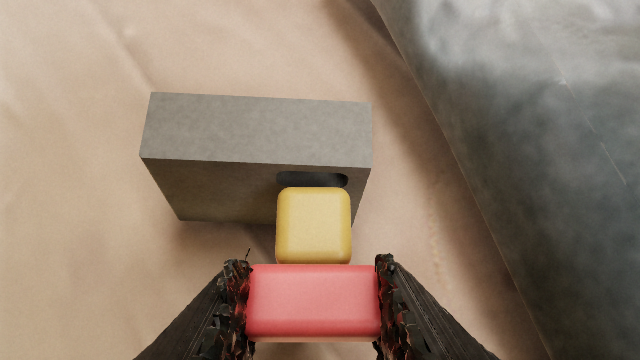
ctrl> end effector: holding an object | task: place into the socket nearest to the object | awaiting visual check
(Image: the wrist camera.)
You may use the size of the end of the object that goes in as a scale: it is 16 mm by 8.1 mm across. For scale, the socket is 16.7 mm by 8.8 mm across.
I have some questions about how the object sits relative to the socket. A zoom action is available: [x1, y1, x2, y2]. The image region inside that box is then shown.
[150, 120, 390, 360]
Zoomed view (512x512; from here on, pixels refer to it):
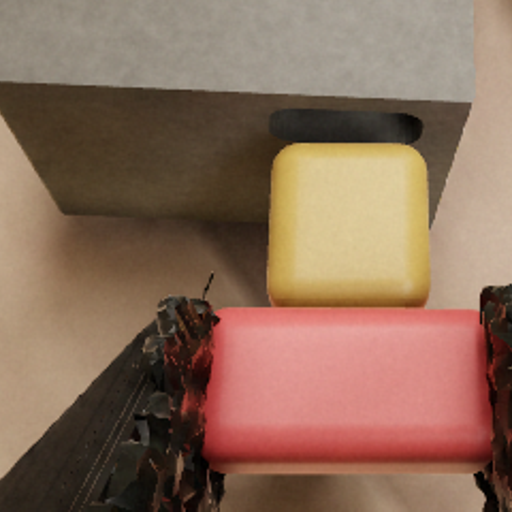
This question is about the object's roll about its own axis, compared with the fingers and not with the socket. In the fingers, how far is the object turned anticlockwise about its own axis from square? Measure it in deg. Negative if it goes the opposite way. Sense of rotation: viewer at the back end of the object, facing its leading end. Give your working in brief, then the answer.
Across its leading end, its midline runs from (277, 150) to (421, 151)
Square in the fingers, that would run from (277, 150) to (421, 150)
So it's rolled about 1° clockwise
Final answer: -1
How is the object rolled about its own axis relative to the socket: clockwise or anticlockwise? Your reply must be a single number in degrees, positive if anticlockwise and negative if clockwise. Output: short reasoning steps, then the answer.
Across its leading end, its midline runs from (277, 150) to (421, 151)
Matched to the socket, that would run from (277, 149) to (421, 152)
So it's rolled about 2° anticlockwise
Final answer: 2
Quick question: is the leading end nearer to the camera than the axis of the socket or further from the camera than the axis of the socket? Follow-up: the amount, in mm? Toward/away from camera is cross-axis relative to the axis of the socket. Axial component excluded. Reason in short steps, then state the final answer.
Leading end at (349, 150), socket at (345, 127)
Gap along the axis ≈ 3.4 mm
Pushed straight in, it lands at (350, 121)
Its miss has a component of 6.9 px nearer to the camera
Scale that way ≈ 3.88 px/mm
Offset = 6.9 / 3.88 = 1.8 mm
Final answer: Nearer, 1.8 mm
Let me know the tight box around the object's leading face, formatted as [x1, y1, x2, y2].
[277, 134, 421, 165]
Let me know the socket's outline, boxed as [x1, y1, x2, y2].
[267, 108, 423, 146]
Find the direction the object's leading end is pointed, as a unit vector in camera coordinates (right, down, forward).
[-0.01, -0.88, 0.47]
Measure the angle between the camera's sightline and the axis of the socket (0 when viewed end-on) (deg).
66°
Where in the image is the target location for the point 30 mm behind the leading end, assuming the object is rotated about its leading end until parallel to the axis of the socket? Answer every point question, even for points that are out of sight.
(339, 446)
